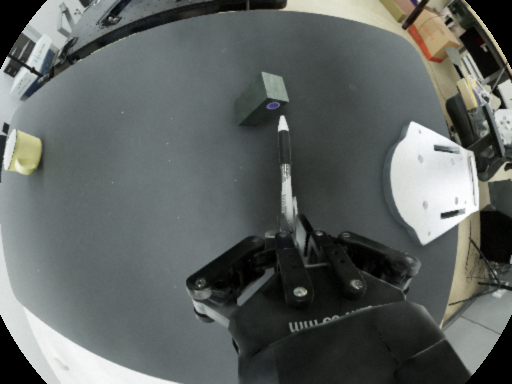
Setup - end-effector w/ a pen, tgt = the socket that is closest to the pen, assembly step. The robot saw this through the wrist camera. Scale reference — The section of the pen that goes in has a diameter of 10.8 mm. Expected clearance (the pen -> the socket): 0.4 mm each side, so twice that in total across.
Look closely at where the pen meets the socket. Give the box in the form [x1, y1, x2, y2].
[220, 90, 320, 190]
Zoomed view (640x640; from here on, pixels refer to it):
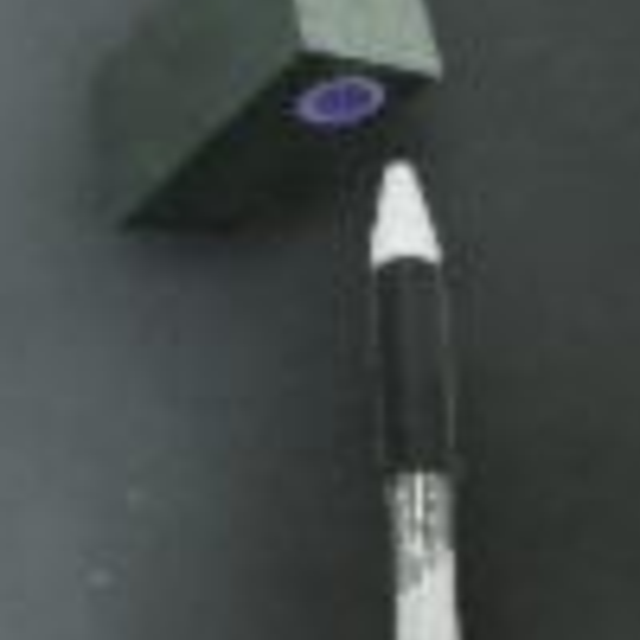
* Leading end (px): (398, 169)
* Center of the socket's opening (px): (340, 101)
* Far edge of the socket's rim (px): (344, 116)
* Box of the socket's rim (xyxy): [305, 83, 374, 118]
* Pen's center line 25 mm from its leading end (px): (408, 307)
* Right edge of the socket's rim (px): (374, 93)
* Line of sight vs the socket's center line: 62°
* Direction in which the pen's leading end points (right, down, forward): [-0.01, -0.98, 0.17]
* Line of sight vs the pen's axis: 58°
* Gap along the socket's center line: 14.4 mm
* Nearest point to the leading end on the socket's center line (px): (358, 177)
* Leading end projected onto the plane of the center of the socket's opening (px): (379, 93)
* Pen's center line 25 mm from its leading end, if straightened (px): (432, 312)
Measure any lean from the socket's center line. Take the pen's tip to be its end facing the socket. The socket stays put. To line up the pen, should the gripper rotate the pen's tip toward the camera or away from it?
Rotate the tip 8° toward the camera.
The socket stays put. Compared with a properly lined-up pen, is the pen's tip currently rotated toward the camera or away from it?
The tip is rotated 8° away from the camera.
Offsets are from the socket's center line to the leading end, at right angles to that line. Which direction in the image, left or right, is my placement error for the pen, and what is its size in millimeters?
Right, 6.5 mm
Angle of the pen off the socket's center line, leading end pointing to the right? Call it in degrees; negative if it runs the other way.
8
